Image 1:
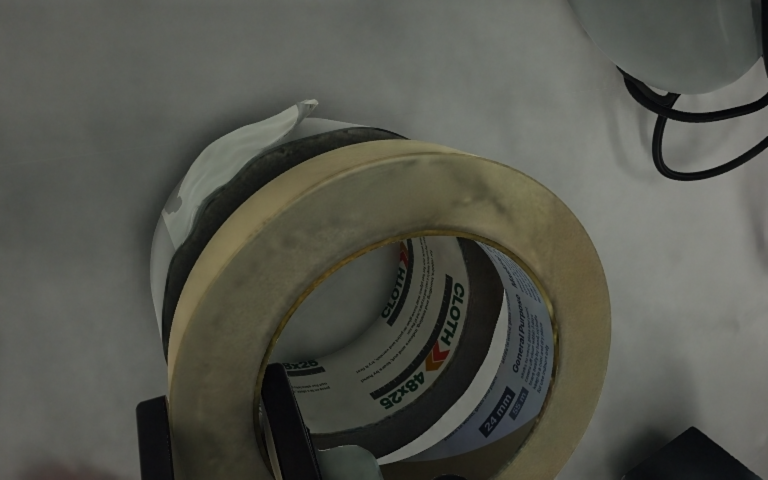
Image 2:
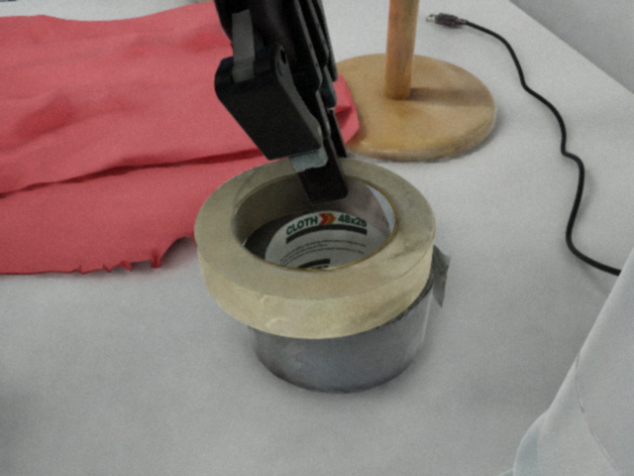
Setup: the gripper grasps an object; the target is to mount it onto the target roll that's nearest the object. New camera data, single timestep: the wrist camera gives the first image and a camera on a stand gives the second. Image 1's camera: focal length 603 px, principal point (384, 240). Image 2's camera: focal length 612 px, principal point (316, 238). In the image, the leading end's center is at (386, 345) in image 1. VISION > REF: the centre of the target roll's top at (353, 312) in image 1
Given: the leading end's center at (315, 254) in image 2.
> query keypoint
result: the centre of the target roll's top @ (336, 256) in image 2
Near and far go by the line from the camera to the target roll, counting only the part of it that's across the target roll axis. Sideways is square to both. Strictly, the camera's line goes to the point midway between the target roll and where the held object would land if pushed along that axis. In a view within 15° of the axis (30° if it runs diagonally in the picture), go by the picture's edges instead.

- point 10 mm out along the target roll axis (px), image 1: (367, 324)
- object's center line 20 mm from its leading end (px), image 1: (413, 379)
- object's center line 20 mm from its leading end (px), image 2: (314, 223)
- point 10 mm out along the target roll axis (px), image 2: (337, 241)
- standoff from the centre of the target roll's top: 5.5 mm
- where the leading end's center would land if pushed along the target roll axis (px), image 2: (315, 262)
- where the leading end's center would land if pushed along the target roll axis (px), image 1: (378, 338)
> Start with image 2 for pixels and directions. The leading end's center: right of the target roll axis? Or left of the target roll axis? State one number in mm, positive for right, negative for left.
-11.0
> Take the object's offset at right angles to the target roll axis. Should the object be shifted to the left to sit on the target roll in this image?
No
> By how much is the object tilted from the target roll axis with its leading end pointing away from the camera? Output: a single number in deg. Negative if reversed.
-4
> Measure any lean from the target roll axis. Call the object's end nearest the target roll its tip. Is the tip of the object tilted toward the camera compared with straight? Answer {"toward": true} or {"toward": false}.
{"toward": true}
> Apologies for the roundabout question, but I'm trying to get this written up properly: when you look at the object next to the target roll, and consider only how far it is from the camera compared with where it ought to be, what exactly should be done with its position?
Move it farther from the camera
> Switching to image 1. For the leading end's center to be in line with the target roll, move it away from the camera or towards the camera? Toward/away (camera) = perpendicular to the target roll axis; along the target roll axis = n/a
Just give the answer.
towards
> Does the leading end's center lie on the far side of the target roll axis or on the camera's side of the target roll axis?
far side
